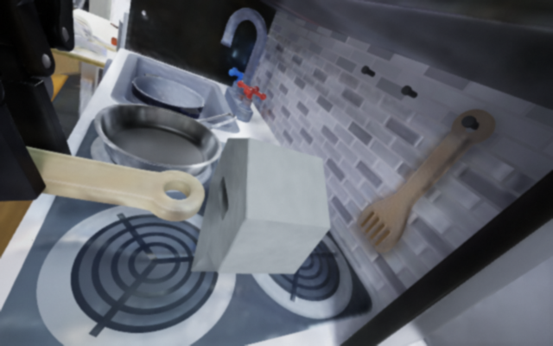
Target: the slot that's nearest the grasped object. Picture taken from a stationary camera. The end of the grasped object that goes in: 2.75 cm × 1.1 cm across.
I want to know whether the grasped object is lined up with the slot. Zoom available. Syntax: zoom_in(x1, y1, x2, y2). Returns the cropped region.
zoom_in(0, 6, 340, 346)
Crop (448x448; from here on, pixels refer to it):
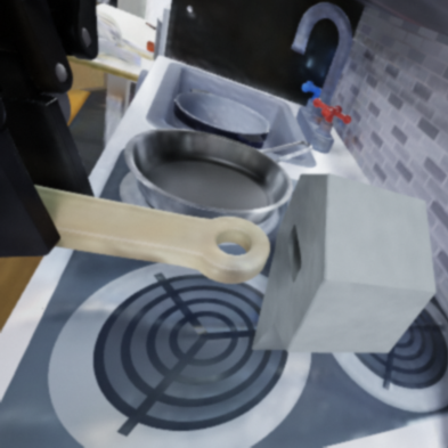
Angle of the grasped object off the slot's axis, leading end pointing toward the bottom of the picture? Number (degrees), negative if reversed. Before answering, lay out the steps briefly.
Leading end at (268, 255)
50 mm back along its center line: (122, 230)
If it were straight, that would be at (119, 233)
The difference has a component of 3.6 px toward the top of the picture
At about 2.97 px/mm, that's 3.6 / 2.97 = 1.2 mm
Its tail end leans asin(1.2 / 50) = 1° that way, so its leading end points toward the bottom of the picture
So: 1
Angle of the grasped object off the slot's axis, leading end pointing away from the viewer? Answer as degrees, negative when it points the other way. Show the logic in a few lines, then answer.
Leading end at (268, 255)
50 mm back along its center line: (122, 230)
If it were straight, that would be at (119, 233)
The difference has a component of 1.9 px away from the viewer
At about 0.58 px/mm, that's 1.9 / 0.58 = 3.3 mm
Its tail end leans asin(3.3 / 50) = 4° that way, so its leading end points toward the viewer
So: -4
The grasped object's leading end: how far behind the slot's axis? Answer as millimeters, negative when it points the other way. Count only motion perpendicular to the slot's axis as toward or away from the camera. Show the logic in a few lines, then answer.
Leading end at (268, 255), slot at (294, 251)
Gap along the axis ≈ 11.7 mm
Pushed straight in, it lands at (295, 259)
Its miss has a component of 2.7 px toward the viewer
Scale that way ≈ 0.66 px/mm
Offset = 2.7 / 0.66 = 4.1 mm
So: -4.1
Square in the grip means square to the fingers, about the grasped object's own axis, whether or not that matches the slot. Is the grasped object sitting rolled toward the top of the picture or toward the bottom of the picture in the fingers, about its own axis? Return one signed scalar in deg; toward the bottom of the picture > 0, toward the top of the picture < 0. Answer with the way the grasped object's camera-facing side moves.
6
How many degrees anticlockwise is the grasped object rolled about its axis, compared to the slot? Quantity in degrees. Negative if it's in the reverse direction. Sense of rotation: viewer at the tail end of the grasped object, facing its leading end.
-9
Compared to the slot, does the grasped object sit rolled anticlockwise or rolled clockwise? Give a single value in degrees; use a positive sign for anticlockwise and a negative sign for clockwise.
-9
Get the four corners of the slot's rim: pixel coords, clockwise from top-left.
(295, 221), (302, 264), (292, 285), (287, 240)
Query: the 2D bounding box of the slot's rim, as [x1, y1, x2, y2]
[287, 221, 302, 285]
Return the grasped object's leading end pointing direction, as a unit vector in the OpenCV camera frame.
[0.89, 0.22, 0.40]
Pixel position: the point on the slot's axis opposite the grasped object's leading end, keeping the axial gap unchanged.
(267, 247)
